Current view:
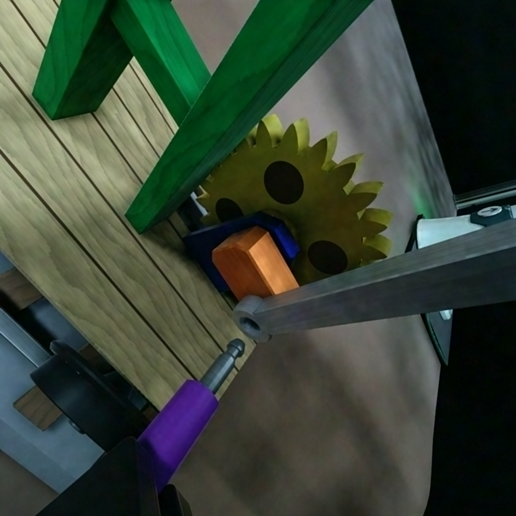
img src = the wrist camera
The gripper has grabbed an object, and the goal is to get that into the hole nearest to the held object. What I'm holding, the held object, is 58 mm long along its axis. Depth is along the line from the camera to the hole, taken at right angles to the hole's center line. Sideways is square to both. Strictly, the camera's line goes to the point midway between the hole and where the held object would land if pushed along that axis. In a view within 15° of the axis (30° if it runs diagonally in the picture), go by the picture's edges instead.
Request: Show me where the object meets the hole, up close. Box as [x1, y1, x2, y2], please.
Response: [160, 300, 310, 450]
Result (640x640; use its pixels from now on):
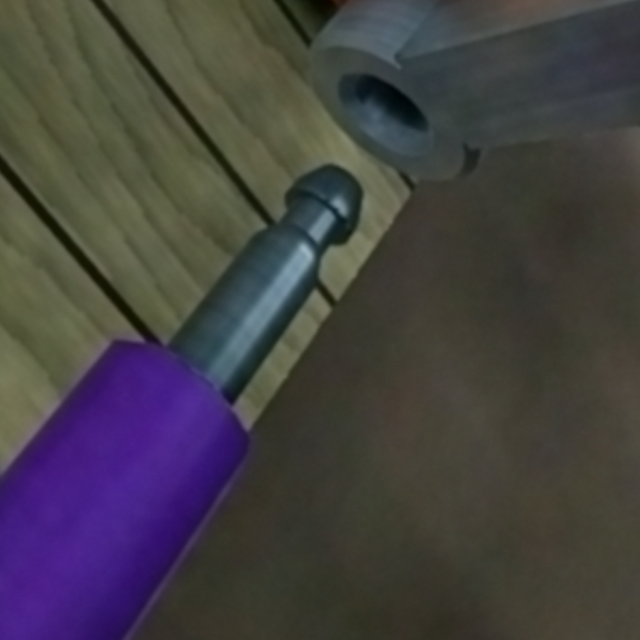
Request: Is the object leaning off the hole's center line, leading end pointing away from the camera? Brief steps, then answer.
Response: If it were straight, the object would be seen about 67° from end-on
It's seen about 59° from end-on
Its rear end leans 67 - 59 = 8° towards the camera, so its leading end points away from the camera
Answer: yes
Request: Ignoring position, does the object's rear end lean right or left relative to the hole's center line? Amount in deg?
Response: 0°
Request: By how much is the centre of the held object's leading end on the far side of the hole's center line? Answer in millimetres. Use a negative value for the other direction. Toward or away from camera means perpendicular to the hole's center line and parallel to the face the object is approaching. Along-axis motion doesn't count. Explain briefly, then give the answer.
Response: Leading end at (342, 182), hole at (385, 114)
Gap along the axis ≈ 1.9 mm
Pushed straight in, it lands at (356, 164)
Its miss has a component of 57.4 px away from the camera
Scale that way ≈ 5.79 px/mm
Offset = 57.4 / 5.79 = 9.9 mm
Answer: +9.9
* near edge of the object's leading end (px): (353, 168)
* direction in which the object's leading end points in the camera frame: [0.49, -0.49, 0.73]
